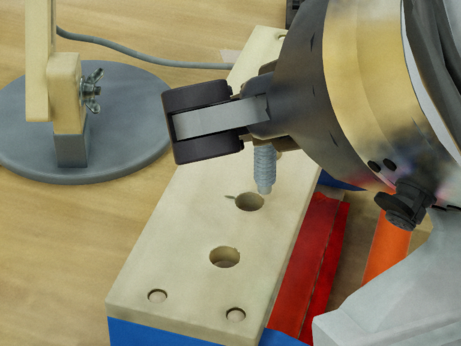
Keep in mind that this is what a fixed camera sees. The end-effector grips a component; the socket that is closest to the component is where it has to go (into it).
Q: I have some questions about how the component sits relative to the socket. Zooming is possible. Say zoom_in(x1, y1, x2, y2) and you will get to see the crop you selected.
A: zoom_in(210, 130, 310, 230)
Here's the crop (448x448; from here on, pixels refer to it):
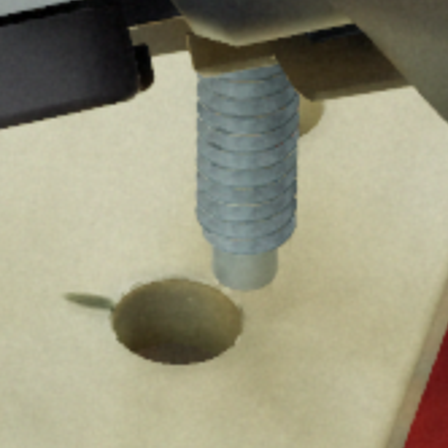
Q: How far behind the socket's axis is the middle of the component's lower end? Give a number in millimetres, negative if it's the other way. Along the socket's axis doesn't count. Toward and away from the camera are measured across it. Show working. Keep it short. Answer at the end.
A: Bottom at [244, 272], socket at [177, 319]
Gap along the axis ≈ 6.1 mm
Pushed straight in, it lands at [242, 313]
Its miss has a component of 9.1 px away from the viewer
Scale that way ≈ 5.97 px/mm
Offset = 9.1 / 5.97 = 1.5 mm
So: 1.5
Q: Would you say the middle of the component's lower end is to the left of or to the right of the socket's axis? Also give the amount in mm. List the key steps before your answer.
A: Bottom at [244, 272], socket at [177, 319]
Gap along the axis ≈ 6.1 mm
Pushed straight in, it lands at [242, 313]
Its miss has a component of 65.5 px to the right
Scale that way ≈ 9.02 px/mm
Offset = 65.5 / 9.02 = 7.3 mm
So: Right, 7.3 mm
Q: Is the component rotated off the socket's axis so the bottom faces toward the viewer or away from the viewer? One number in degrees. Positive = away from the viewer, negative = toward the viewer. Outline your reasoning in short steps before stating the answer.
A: Bottom at [244, 272]
20 mm back along its center line: [247, 131]
If it were straight, that would be at [251, 132]
The difference has a component of 0.4 px away from the viewer
At about 5.88 px/mm, that's 0.4 / 5.88 = 0.1 mm
Its top leans asin(0.1 / 20) = 0° that way
So: 0
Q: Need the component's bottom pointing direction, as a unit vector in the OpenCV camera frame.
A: [0.01, 0.77, 0.64]
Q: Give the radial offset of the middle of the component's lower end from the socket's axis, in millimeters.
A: 7.4 mm
